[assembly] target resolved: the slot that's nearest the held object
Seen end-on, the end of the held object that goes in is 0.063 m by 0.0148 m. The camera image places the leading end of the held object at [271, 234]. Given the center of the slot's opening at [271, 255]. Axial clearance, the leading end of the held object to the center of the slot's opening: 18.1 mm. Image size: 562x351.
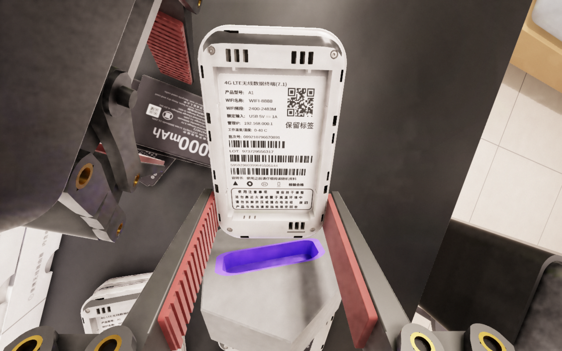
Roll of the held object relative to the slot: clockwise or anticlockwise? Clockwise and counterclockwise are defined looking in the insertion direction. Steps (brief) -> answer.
Across its leading end, its midline runs from [234, 234] to [308, 233]
Matched to the slot, that would run from [233, 239] to [306, 229]
So it's rolled about 11° clockwise
Answer: Clockwise

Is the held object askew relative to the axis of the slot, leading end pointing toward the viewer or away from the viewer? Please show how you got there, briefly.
If it were straight, the held object would be seen about 41° from end-on
It's seen about 49° from end-on
Its rear end leans 49 - 41 = 8° away from the viewer, so its leading end points toward the viewer
Answer: Toward

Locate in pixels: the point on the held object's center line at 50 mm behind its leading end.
[272, 160]

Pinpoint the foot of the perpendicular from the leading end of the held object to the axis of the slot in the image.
[271, 237]

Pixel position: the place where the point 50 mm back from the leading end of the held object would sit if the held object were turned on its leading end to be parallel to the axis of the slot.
[271, 166]

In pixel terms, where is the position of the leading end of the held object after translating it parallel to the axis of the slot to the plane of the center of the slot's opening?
[271, 252]
